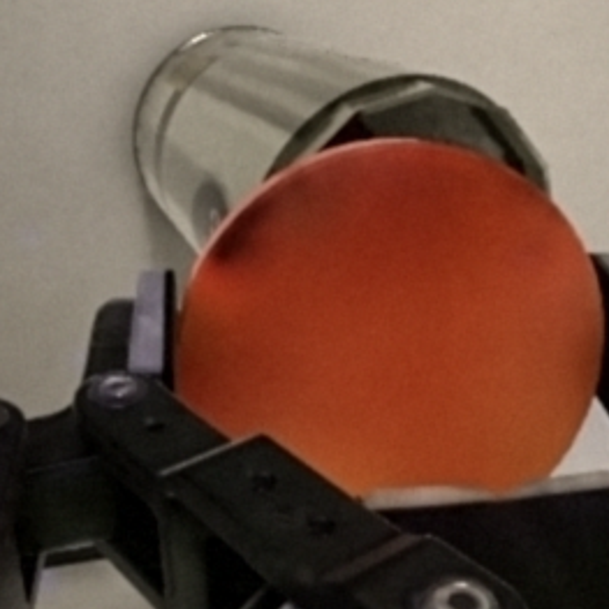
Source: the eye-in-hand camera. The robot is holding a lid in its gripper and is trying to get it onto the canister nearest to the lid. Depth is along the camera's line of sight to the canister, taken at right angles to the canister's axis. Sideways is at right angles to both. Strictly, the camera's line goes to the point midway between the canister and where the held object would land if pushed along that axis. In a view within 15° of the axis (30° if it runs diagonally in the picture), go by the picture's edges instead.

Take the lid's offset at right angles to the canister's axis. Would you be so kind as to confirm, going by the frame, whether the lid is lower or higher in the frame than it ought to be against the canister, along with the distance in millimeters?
Lower, 19.0 mm

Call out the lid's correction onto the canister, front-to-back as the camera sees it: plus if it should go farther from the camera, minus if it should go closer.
+10.2 mm

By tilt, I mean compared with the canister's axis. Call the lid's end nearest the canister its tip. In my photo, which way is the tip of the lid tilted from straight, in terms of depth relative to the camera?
Away from the camera
